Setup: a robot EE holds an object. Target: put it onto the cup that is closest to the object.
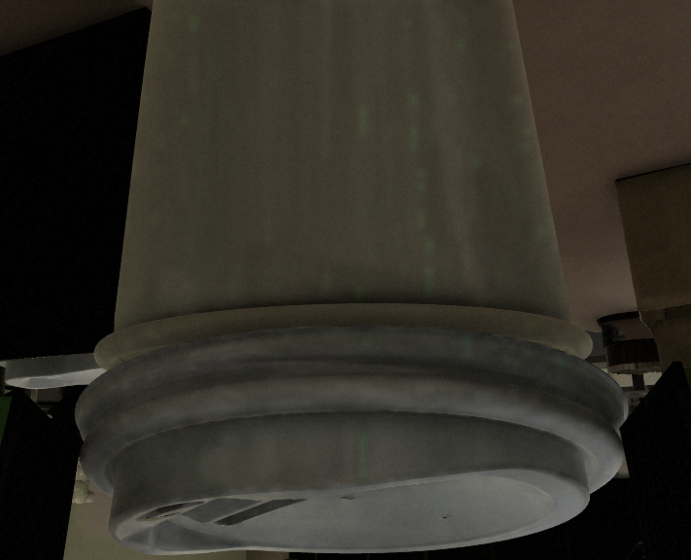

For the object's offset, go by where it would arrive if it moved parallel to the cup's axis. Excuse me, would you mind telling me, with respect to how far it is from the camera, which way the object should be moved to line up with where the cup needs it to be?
Farther from the camera
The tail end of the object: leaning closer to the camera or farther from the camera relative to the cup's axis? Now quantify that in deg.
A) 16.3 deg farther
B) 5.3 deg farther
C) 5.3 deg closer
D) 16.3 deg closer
D
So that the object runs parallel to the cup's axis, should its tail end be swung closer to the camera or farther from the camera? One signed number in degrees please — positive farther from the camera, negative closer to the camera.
16.3
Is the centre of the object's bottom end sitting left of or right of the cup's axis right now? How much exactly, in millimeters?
1 mm right
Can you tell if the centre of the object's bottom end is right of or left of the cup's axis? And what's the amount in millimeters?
1 mm right
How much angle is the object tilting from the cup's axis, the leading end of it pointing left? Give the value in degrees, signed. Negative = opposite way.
-0.3
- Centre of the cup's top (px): (342,369)
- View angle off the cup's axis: 83.7 deg
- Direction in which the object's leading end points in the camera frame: [0.00, -0.87, 0.50]
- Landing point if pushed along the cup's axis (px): (345,366)
